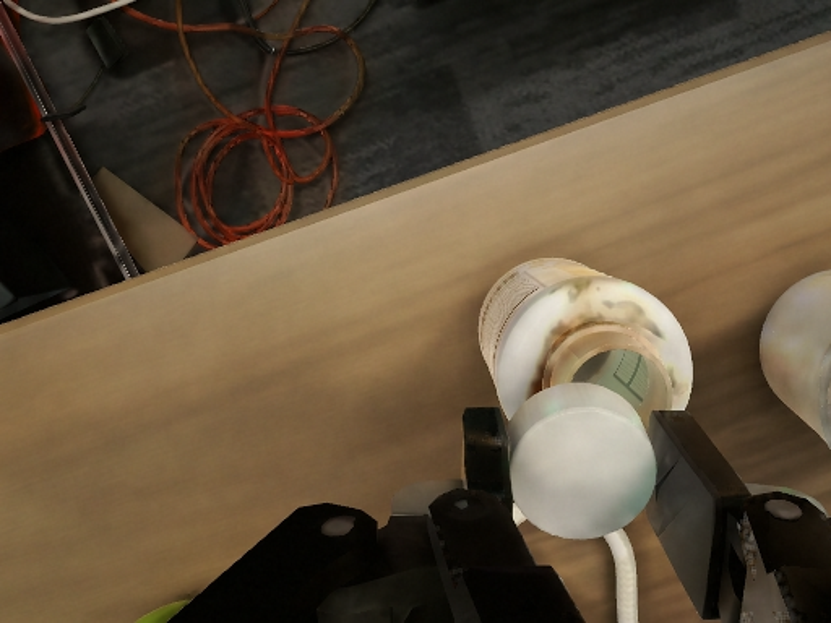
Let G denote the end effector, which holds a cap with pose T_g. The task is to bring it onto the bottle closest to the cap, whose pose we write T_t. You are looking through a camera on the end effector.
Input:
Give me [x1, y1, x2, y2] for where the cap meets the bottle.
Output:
[420, 270, 770, 620]
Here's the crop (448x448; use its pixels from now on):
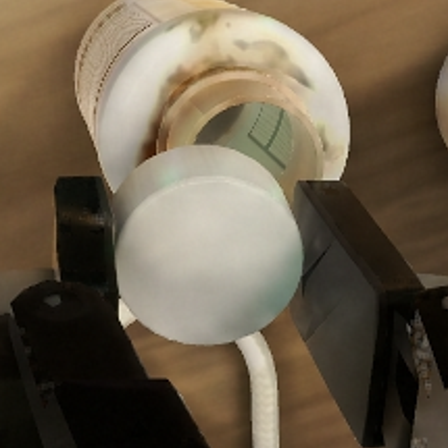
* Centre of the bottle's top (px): [253, 164]
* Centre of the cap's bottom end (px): [196, 228]
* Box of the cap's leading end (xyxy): [104, 143, 288, 309]
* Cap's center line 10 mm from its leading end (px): [207, 260]
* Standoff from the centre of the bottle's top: 0.3 cm
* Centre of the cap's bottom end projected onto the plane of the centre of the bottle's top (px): [193, 222]
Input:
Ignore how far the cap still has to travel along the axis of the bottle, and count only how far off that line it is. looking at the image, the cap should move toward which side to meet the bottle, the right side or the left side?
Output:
the right side
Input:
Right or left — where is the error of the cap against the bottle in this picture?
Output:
Left
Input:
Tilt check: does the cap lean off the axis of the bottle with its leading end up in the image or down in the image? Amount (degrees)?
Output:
9.8 degrees up
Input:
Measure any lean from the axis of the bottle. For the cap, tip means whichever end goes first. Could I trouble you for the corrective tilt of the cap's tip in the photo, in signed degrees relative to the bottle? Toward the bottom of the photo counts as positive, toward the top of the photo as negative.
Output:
+9.8°
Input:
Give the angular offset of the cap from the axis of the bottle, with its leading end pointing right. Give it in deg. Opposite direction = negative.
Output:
0.7
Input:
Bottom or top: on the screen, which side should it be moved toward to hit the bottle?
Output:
top
